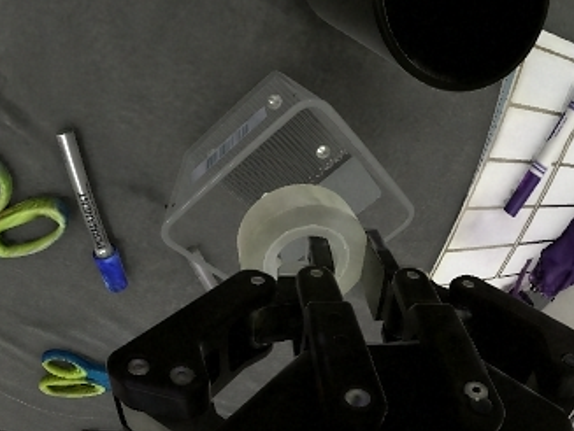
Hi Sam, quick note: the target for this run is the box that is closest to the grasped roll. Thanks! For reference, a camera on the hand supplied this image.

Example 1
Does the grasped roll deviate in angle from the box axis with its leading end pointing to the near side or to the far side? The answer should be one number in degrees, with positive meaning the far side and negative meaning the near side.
10
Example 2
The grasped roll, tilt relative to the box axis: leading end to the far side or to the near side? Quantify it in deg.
Far side, 10°
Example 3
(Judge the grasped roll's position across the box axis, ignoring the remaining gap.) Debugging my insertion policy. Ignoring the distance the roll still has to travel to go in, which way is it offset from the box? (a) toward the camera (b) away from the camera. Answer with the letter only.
a
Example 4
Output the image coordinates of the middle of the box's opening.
[297, 226]
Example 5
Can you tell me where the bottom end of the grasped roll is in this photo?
[300, 237]
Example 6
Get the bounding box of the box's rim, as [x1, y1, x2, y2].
[160, 98, 414, 310]
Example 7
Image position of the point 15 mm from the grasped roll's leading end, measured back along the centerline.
[307, 256]
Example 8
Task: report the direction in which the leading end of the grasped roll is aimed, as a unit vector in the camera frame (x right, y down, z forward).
[-0.14, -0.45, 0.88]
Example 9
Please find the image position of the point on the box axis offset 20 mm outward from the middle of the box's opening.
[307, 253]
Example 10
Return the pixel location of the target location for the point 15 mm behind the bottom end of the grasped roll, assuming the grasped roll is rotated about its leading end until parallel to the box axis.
[309, 261]
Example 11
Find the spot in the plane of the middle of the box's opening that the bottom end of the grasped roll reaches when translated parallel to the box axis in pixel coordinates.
[290, 210]
